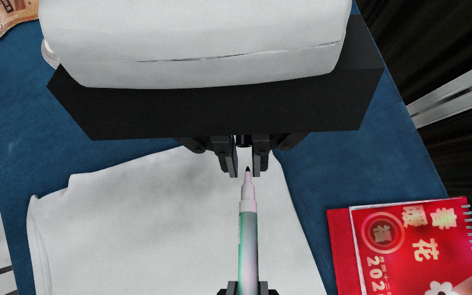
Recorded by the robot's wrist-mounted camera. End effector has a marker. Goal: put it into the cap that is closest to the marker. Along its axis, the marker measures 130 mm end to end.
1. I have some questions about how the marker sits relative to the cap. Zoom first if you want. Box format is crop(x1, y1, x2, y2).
crop(190, 120, 290, 220)
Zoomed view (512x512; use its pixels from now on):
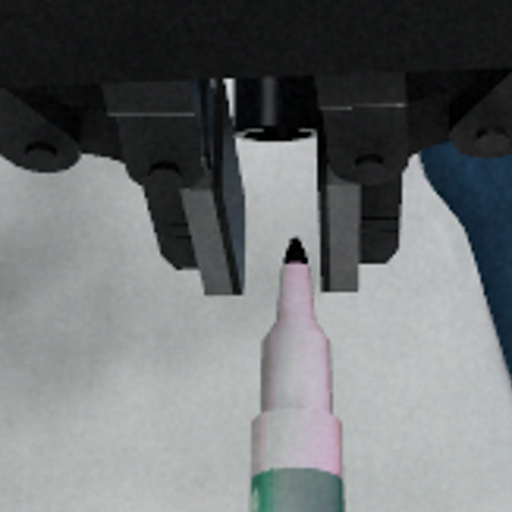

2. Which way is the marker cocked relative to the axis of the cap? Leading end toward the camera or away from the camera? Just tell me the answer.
away

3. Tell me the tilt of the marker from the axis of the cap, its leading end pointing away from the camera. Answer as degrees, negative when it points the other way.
23

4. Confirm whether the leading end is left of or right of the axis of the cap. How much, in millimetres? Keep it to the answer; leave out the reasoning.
right, 3 mm

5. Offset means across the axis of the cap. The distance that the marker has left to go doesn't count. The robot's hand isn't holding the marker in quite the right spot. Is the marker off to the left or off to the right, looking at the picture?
It's off to the right.

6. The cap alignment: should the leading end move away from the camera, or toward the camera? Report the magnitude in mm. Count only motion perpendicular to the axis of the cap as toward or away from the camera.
Can't tell exactly from this view: probably between 7 mm toward and 7 mm away. I'd look again from closer, or from another side.

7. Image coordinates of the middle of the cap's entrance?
(277, 135)

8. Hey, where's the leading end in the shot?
(295, 239)

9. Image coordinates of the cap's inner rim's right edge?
(312, 134)

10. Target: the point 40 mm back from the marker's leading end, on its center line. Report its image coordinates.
(296, 459)

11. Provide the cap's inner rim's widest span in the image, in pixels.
69 px

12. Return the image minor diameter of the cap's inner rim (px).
12 px

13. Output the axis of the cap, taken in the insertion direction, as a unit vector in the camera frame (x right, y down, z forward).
[-0.02, -0.99, 0.16]

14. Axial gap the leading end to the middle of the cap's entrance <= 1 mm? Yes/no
no

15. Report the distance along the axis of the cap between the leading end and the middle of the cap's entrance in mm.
19 mm

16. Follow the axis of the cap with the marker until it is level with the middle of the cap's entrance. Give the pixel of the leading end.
(292, 132)
